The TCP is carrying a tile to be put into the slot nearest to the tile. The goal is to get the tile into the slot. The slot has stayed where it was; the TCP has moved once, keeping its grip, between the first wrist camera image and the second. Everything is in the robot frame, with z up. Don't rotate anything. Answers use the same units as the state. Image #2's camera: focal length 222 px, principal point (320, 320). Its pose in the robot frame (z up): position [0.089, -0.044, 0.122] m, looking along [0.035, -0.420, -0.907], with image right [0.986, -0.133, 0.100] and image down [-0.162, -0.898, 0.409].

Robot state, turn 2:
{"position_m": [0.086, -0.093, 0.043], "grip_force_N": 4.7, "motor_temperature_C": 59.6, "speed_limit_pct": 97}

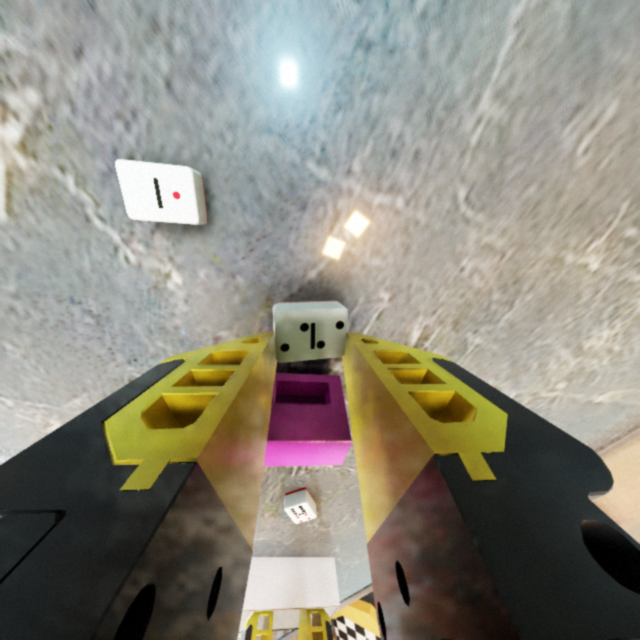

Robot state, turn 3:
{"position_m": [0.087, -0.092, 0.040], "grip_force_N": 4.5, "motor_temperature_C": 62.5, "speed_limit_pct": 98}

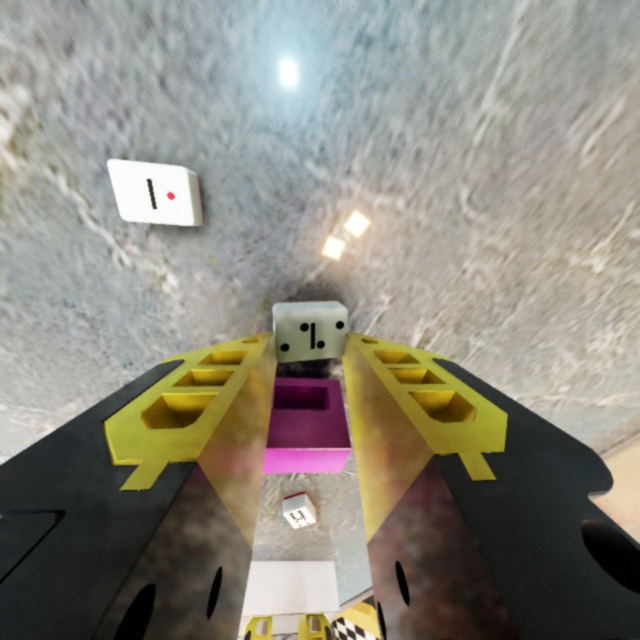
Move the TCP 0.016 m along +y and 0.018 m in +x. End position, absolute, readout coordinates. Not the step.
[0.105, -0.076, 0.040]
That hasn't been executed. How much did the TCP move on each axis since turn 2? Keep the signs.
[0.001, 0.001, -0.003]
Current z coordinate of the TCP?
0.040
